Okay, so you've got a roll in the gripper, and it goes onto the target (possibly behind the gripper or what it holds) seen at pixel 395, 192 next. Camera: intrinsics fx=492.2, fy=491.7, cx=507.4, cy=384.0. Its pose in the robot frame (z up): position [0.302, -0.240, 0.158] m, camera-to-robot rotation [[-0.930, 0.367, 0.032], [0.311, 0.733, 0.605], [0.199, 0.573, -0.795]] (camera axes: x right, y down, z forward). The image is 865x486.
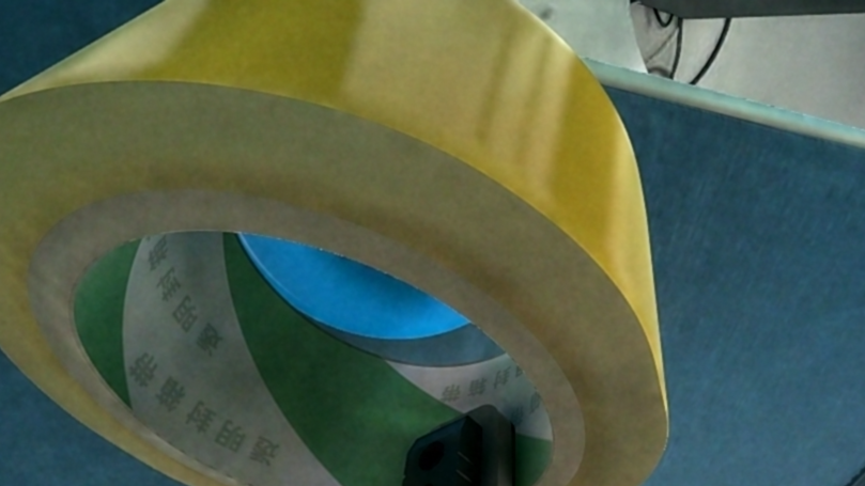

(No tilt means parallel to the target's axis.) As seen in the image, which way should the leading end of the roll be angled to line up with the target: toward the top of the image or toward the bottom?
bottom

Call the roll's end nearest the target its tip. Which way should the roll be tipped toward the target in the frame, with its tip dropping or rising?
dropping

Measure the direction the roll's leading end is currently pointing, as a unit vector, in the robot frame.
[-0.38, -0.17, -0.91]

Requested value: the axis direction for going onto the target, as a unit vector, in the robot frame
[0.00, 0.00, -1.00]

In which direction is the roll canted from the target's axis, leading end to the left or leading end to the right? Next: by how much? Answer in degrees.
18° right

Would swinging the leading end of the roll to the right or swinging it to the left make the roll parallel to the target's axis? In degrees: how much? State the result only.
18° left

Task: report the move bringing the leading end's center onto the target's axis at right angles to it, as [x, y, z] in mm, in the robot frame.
[0.2, -0.4, 0.0]

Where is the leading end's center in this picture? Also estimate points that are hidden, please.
[400, 254]

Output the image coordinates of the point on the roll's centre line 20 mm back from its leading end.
[375, 317]

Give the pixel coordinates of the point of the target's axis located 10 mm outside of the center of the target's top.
[395, 202]

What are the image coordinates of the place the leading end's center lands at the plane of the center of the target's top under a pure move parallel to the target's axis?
[396, 193]
